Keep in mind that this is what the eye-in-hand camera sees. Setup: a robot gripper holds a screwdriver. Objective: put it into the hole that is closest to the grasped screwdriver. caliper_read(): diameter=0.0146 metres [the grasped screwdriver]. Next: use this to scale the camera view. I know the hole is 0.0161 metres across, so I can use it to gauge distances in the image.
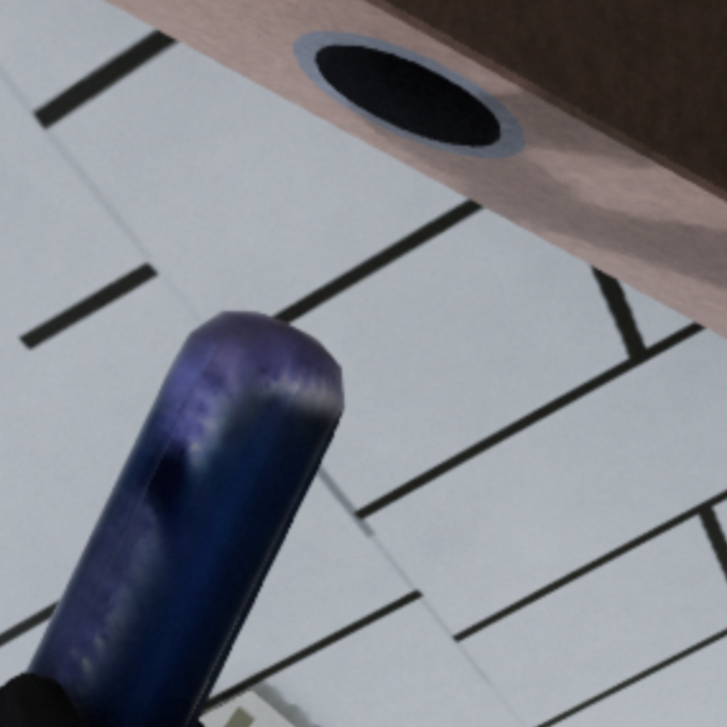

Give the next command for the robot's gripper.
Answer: Swing the screwdriver's tail end 4° toward the viewer, pivoting on its leading end. Shift the screwdriver 0.5 mm to the right and 5.8 mm toward the viewer. Then push it straight in.
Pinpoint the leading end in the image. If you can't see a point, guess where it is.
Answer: [287, 326]
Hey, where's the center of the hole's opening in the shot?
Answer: [406, 97]
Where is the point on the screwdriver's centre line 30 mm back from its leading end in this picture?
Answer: [131, 653]
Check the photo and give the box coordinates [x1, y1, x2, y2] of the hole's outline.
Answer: [315, 45, 500, 146]
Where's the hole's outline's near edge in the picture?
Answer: [422, 65]
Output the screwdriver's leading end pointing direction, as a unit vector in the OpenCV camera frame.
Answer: [0.43, -0.90, 0.02]
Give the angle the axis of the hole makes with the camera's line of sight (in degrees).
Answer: 71°
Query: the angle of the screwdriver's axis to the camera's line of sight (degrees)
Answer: 86°
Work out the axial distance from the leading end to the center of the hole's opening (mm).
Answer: 20.0 mm
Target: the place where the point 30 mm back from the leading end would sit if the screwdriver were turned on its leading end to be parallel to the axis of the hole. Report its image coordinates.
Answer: [125, 656]
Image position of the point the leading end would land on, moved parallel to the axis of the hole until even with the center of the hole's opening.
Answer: [390, 115]
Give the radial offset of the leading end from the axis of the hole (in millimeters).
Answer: 5.8 mm
